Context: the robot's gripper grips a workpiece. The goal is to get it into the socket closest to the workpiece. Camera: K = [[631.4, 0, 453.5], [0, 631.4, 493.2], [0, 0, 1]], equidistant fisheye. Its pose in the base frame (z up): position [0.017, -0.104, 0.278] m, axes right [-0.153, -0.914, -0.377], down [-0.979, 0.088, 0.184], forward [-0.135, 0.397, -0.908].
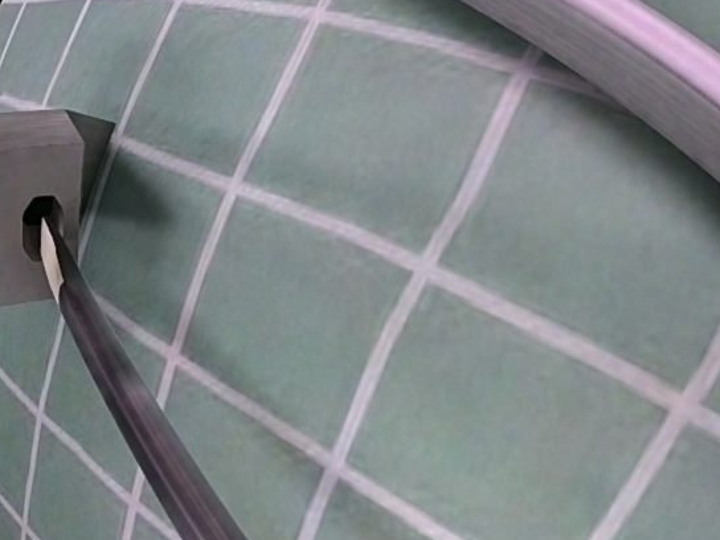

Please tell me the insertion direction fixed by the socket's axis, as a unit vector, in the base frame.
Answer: [0.64, 0.68, -0.35]

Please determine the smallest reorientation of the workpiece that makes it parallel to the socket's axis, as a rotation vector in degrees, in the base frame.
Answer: [-4, 5, 1]

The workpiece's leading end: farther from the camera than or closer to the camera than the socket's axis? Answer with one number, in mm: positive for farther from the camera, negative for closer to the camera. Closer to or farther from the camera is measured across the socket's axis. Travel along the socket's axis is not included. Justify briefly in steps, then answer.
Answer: Leading end at [43, 235], socket at [42, 229]
Gap along the axis ≈ 2.9 mm
Pushed straight in, it lands at [42, 230]
Its miss has a component of 1.1 px farther from the camera
Scale that way ≈ 4.8 px/mm
Offset = 1.1 / 4.8 = 0.2 mm
Answer: 0.2

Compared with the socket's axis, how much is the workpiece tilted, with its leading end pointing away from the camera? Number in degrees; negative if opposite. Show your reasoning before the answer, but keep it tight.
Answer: Leading end at [43, 235]
50 mm back along its center line: [117, 378]
If it were straight, that would be at [79, 367]
The difference has a component of 24.9 px farther from the camera
At about 6.63 px/mm, that's 24.9 / 6.63 = 3.8 mm
Its rear end leans asin(3.8 / 50) = 4° that way, so its leading end points closer to the camera
Answer: -4

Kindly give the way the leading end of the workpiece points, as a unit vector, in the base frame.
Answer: [0.68, 0.69, -0.24]

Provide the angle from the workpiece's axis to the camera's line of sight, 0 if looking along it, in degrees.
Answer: 25°

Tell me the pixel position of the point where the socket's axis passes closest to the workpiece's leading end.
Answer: [43, 233]

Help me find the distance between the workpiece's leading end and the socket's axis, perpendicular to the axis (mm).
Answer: 0.3 mm
